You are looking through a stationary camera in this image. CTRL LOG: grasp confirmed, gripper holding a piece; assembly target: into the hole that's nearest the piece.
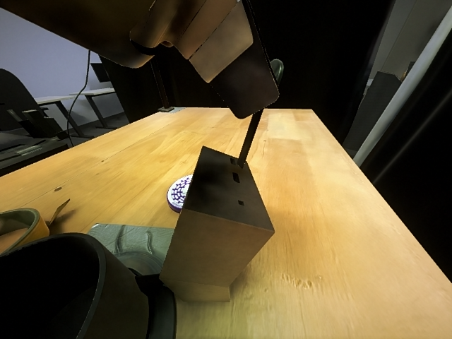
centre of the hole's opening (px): (236, 177)
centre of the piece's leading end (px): (239, 166)
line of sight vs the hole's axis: 63°
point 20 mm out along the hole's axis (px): (251, 147)
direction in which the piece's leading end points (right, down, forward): [-0.28, 0.93, 0.24]
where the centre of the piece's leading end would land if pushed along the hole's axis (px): (234, 176)
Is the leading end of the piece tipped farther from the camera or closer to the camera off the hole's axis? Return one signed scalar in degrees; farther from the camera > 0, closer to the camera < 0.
-11
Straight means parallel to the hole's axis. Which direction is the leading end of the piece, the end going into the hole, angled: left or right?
right
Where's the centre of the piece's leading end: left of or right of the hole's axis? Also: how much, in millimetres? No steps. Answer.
left, 1.1 mm
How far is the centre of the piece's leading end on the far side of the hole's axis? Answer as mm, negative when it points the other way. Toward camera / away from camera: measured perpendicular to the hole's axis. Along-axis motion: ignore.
-0.4
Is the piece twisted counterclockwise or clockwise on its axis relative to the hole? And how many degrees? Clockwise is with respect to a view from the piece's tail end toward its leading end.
Hard to tell from this view: probably between 7° counterclockwise and 39° counterclockwise. A closer look or another angle would help.
